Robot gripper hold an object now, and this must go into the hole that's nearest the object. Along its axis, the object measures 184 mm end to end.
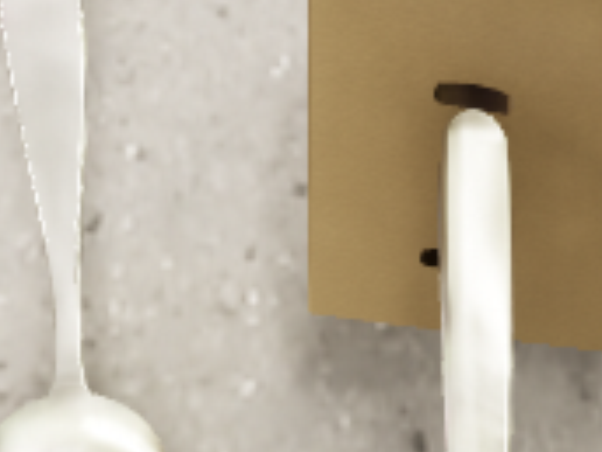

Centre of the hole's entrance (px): [474, 97]
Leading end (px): [475, 115]
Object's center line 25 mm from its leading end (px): [476, 222]
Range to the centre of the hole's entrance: 26.6 cm
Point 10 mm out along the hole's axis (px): [473, 137]
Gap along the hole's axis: 6 mm
